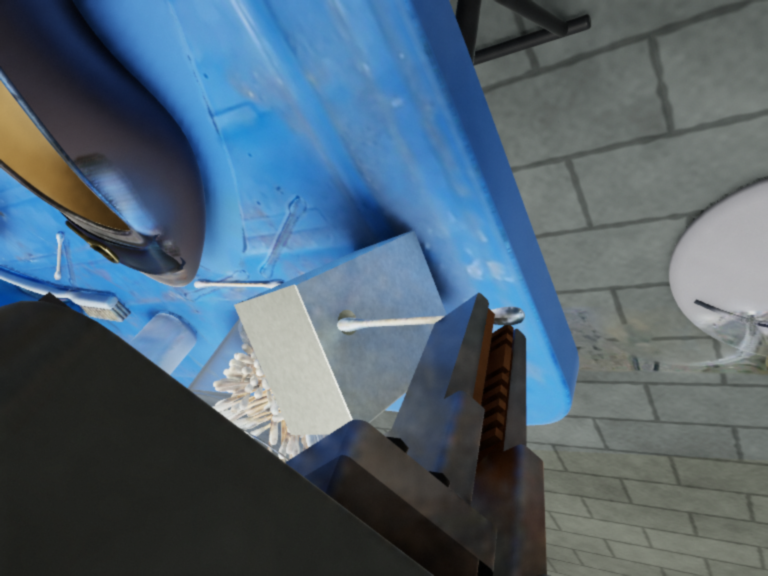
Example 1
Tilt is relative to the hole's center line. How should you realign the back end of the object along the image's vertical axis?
Tilt it up
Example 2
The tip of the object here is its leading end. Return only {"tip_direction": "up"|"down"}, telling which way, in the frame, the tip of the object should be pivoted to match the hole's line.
{"tip_direction": "down"}
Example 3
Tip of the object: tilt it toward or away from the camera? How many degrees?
Toward, 4°
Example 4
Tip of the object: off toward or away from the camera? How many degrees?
Away, 4°
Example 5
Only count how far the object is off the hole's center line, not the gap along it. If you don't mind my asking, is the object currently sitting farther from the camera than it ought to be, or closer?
closer
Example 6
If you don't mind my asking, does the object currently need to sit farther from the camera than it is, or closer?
farther
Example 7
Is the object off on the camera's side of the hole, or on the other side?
the camera's side
